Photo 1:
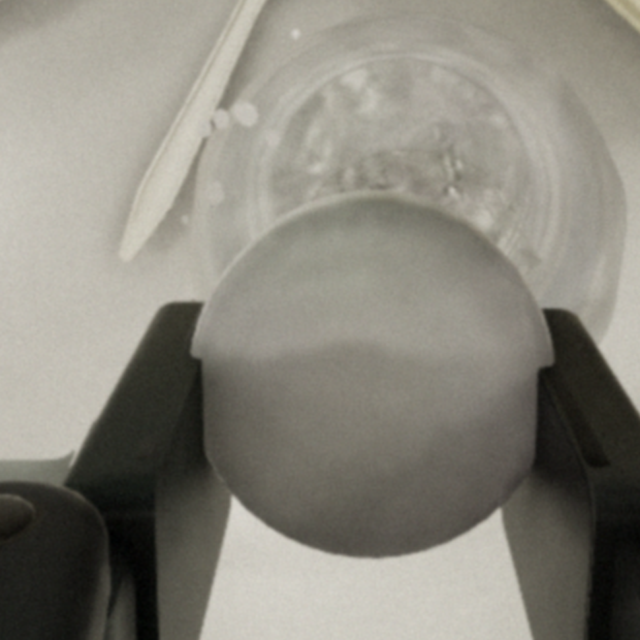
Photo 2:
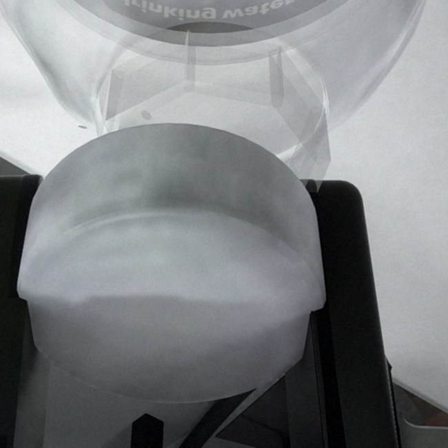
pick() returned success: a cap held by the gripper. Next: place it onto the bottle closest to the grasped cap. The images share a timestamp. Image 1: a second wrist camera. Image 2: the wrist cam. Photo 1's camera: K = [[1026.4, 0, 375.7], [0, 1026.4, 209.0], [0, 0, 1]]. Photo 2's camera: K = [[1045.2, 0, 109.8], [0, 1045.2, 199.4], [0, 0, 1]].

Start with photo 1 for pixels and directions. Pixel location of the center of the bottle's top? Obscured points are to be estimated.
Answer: [414, 286]

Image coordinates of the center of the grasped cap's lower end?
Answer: [372, 350]

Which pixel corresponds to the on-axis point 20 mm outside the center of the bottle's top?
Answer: [420, 330]

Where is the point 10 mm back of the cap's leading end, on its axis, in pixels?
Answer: [371, 378]

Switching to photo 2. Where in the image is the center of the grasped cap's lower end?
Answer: [171, 227]

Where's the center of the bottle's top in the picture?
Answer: [210, 175]

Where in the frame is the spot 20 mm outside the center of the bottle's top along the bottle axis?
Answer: [208, 330]

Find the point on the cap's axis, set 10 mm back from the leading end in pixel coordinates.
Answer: [169, 301]

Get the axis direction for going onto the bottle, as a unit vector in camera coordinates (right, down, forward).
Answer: [0.08, -0.69, 0.72]

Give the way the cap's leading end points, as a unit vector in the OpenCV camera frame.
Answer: [0.06, -0.69, 0.72]

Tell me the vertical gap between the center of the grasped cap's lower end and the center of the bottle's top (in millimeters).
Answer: 2.0 mm

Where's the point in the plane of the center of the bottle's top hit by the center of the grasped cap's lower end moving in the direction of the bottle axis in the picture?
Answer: [172, 214]

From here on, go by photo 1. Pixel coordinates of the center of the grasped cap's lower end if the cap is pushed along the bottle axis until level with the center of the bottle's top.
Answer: [373, 345]

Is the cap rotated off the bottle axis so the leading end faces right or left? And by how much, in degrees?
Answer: left, 1°

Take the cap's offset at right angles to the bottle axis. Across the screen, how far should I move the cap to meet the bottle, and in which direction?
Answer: 3.8 mm to the right

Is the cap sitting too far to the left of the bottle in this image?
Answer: Yes

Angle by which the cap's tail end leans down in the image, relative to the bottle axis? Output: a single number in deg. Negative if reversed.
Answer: 0

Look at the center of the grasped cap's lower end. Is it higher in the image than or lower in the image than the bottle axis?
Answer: lower
